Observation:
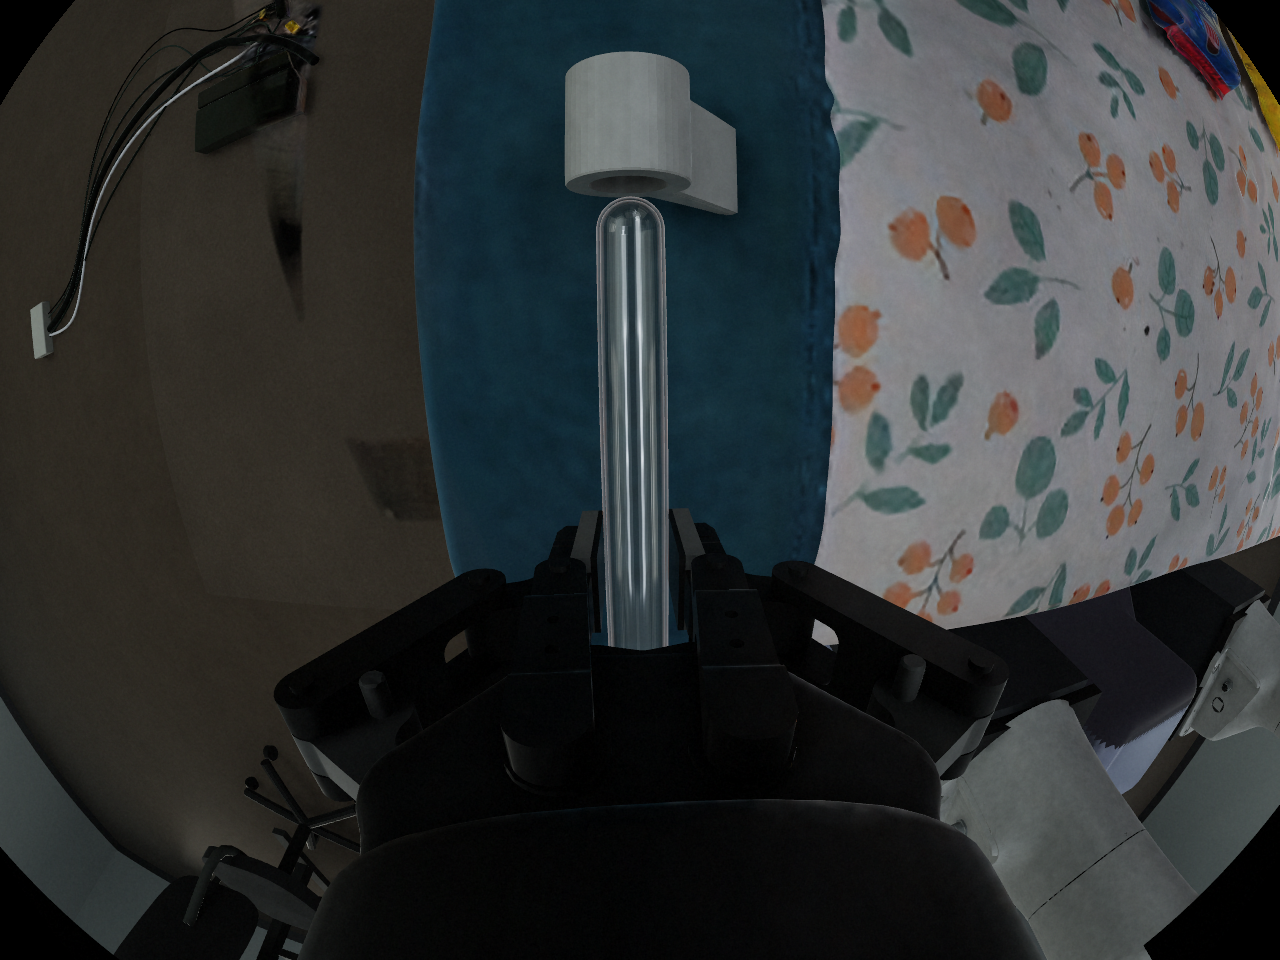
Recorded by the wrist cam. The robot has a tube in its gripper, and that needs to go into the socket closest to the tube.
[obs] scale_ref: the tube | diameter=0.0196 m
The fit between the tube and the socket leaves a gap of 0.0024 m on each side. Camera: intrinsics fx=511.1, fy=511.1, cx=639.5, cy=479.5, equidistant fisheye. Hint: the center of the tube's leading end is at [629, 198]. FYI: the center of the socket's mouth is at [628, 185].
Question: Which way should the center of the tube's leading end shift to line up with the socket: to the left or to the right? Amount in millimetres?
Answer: left, 0.4 mm

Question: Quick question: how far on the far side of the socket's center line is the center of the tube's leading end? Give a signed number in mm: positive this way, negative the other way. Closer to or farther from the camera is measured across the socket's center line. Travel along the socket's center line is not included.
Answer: -8.0

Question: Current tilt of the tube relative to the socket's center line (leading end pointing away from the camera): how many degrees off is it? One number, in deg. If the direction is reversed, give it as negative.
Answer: 7.3

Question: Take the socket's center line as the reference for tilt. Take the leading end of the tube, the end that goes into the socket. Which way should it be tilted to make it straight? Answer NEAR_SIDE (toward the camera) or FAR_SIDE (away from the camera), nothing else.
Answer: NEAR_SIDE

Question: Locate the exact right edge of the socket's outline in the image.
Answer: [668, 185]

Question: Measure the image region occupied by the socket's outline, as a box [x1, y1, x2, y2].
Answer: [588, 175, 668, 193]

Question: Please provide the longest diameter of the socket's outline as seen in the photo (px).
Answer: 80 px

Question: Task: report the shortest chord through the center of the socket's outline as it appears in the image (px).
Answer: 18 px

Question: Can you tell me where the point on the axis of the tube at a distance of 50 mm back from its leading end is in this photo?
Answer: [632, 365]

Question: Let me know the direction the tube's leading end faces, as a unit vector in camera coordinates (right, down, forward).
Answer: [-0.02, -0.98, -0.21]

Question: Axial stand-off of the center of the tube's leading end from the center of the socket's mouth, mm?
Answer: 6.1 mm

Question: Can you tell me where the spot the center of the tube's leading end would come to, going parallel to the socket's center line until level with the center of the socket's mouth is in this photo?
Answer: [629, 179]
